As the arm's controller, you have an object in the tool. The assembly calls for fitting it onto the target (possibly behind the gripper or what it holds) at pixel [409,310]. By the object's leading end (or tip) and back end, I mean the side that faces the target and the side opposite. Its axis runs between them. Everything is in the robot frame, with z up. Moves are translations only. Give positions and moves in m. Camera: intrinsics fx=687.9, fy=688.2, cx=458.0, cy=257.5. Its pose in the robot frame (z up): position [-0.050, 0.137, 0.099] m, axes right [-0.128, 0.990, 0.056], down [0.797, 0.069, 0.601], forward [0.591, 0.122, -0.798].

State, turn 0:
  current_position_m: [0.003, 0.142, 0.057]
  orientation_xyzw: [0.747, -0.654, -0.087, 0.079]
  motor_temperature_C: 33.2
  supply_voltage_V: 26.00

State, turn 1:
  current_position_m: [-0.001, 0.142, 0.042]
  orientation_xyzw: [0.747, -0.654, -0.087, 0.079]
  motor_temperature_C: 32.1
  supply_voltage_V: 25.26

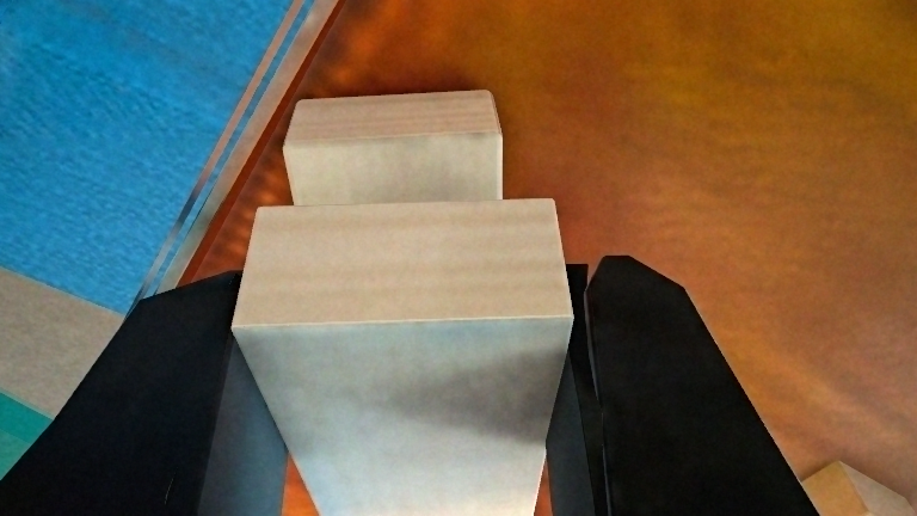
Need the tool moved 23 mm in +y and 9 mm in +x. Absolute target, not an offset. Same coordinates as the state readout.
[0.008, 0.165, 0.042]
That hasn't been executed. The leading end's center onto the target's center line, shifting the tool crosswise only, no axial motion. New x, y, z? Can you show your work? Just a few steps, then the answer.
Now at [-0.001, 0.142, 0.042]
Move by [0.008, -0.001, 0.000]
x: -0.001 + 0.008 = 0.007
y: 0.142 - 0.001 = 0.141
z: 0.042 + 0.000 = 0.042
So: [0.007, 0.141, 0.042]
